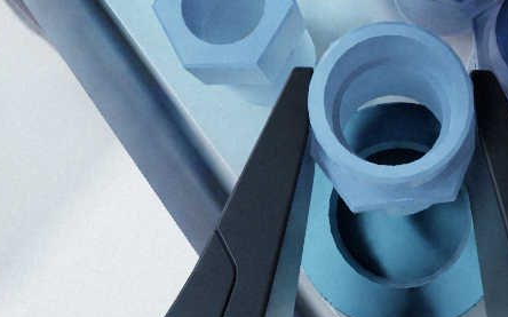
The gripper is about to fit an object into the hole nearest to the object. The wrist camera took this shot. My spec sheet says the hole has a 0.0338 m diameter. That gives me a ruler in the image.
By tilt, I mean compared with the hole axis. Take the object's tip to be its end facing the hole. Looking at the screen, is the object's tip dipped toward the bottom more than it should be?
Yes

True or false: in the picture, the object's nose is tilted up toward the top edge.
False

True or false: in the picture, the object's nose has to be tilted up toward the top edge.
True

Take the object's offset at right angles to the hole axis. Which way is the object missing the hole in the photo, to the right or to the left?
It's missing it to the left.

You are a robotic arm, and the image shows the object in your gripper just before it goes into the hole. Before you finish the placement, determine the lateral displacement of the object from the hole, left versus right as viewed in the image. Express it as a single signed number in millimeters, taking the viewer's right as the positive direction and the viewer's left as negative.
-0.8 mm

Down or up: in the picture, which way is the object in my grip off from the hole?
up

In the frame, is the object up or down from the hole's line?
It's up from the line in the frame.

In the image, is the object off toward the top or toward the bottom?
Top
